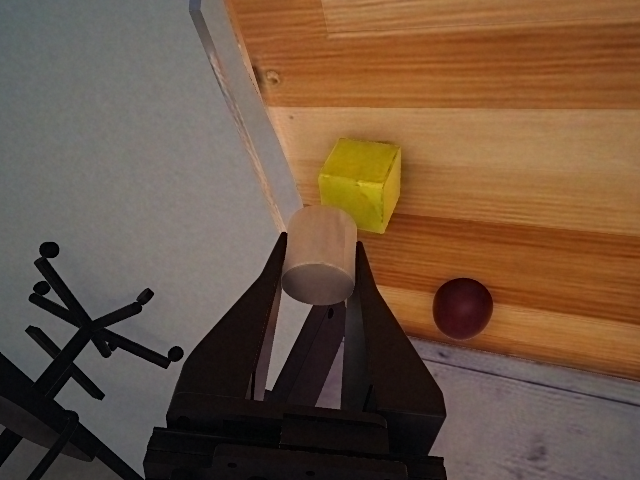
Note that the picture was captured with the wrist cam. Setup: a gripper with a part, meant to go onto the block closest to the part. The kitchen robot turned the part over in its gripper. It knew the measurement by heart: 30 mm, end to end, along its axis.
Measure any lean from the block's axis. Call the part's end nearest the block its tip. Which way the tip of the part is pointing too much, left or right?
It points too much to the left.
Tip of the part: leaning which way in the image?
Left
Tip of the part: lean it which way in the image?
Right
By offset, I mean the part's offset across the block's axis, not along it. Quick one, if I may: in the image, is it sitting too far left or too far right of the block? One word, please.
left
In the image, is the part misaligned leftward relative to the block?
Yes
